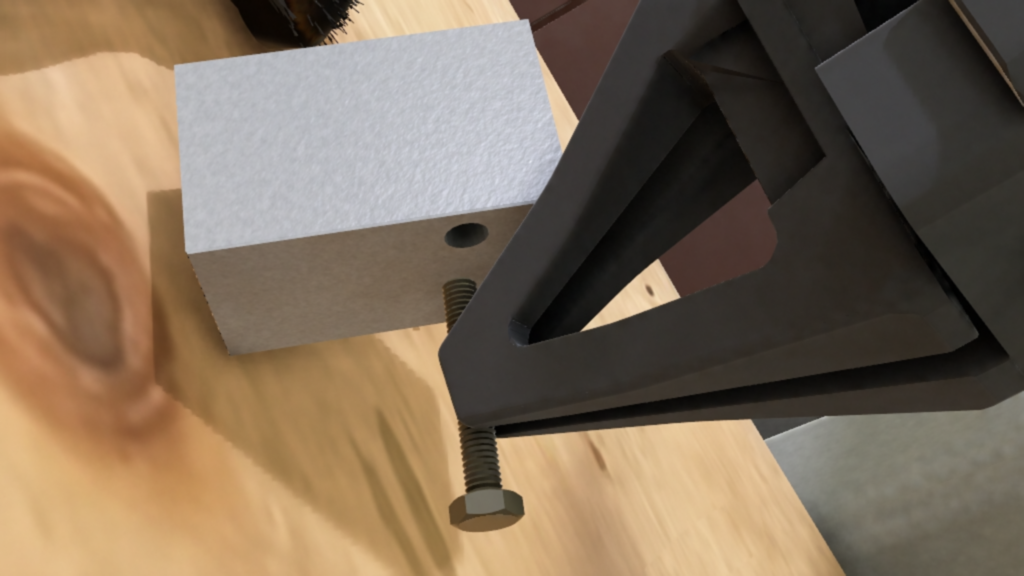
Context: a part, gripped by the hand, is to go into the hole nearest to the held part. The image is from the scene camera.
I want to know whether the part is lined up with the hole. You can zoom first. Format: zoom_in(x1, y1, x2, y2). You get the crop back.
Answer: zoom_in(350, 160, 540, 350)
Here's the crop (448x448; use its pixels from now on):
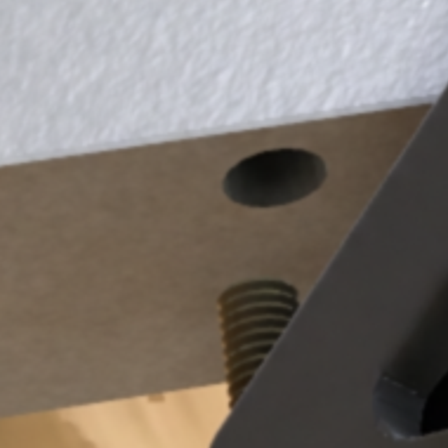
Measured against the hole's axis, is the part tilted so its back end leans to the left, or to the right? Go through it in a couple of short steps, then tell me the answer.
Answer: Leading end at [257, 293]
10 mm back along its center line: [272, 421]
If it were straight, that would be at [280, 416]
The difference has a component of 8.7 px to the left
At about 14.45 px/mm, that's 8.7 / 14.45 = 0.6 mm
Its back end leans asin(0.6 / 10) = 3° that way, so its leading end points to the right
Final answer: left
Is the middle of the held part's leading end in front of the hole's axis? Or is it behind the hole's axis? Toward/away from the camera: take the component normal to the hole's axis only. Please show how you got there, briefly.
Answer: Leading end at [257, 293], hole at [275, 178]
Gap along the axis ≈ 11.6 mm
Pushed straight in, it lands at [231, 156]
Its miss has a component of 29.5 px toward the viewer
Scale that way ≈ 7.25 px/mm
Offset = 29.5 / 7.25 = 4.1 mm
Final answer: in front
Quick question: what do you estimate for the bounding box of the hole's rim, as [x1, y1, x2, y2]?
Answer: [222, 148, 327, 207]
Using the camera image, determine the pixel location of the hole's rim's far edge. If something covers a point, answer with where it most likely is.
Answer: [280, 205]
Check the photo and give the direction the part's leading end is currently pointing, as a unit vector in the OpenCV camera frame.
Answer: [-0.13, -0.89, 0.44]
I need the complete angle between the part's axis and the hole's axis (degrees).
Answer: 5
